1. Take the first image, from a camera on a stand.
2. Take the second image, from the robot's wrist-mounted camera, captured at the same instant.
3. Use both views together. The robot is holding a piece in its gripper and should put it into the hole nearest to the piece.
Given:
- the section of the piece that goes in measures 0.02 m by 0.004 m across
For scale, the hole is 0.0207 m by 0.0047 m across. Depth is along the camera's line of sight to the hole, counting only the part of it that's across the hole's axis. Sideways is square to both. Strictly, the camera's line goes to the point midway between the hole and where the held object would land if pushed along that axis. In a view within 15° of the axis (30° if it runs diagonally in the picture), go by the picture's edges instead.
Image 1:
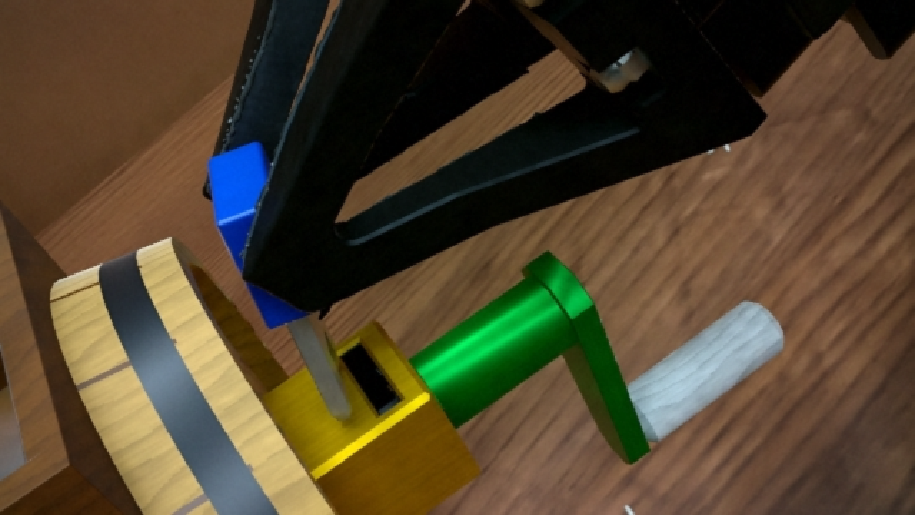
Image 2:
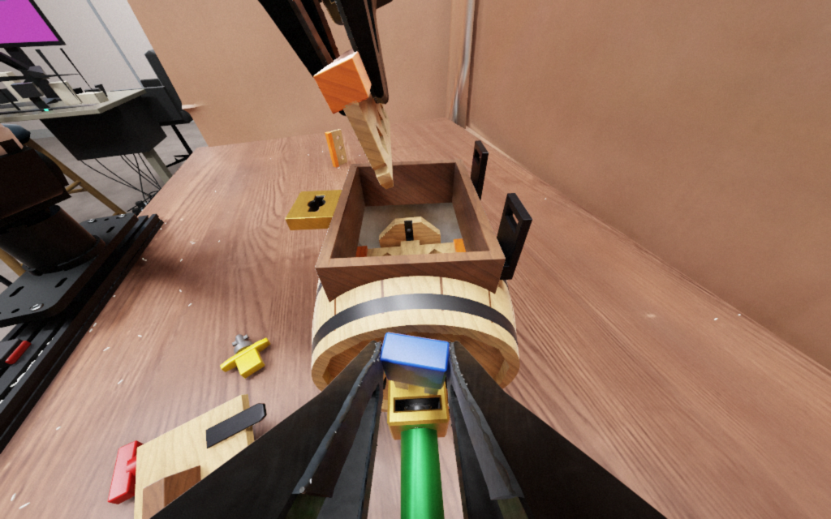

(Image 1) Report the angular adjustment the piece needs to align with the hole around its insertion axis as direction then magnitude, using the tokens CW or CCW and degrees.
CCW 12
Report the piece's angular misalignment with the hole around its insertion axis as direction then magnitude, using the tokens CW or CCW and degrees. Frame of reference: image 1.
CW 12
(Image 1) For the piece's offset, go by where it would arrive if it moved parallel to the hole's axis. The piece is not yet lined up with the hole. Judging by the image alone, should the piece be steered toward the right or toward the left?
Toward the right
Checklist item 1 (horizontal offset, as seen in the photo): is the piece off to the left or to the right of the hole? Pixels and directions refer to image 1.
Left
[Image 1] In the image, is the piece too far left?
Yes
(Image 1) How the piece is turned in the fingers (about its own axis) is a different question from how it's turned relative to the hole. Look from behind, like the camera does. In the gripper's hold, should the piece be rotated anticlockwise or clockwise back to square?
It should be rotated anticlockwise by 9 degrees.
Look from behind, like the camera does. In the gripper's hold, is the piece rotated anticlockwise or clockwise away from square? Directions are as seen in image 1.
It's rotated clockwise by 9 degrees.
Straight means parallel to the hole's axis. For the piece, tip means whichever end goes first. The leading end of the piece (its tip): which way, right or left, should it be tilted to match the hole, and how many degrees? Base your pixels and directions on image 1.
Right, 8°
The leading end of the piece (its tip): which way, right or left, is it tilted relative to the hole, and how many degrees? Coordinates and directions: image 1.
Left, 8°
